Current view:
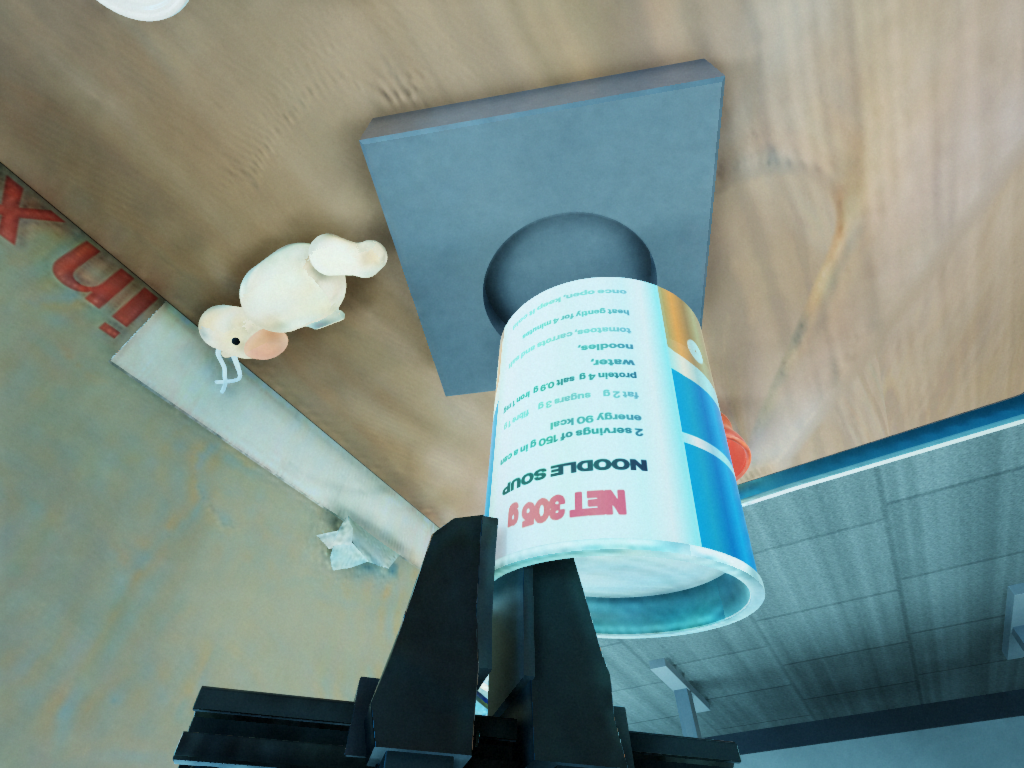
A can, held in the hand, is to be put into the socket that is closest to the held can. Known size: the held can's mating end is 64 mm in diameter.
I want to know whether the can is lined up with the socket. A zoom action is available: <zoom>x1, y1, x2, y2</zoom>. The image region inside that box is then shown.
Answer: <zoom>250, 130, 810, 690</zoom>
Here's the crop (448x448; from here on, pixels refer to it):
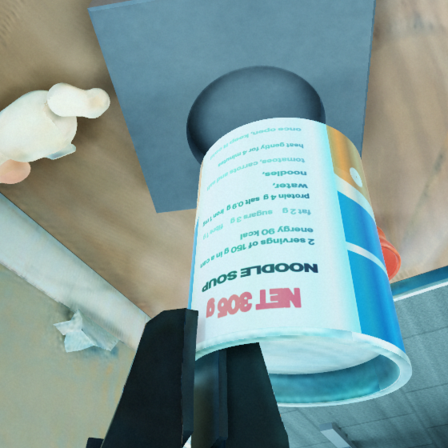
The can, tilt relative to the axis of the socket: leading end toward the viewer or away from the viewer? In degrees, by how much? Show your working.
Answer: If it were straight, the can would be seen about 40° from end-on
It's seen about 48° from end-on
Its tail end leans 48 - 40 = 8° away from the viewer, so its leading end points toward the viewer
Answer: 8° toward
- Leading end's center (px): (278, 178)
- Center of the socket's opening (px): (255, 131)
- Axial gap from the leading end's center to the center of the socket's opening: 36.2 mm
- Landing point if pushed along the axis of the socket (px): (269, 129)
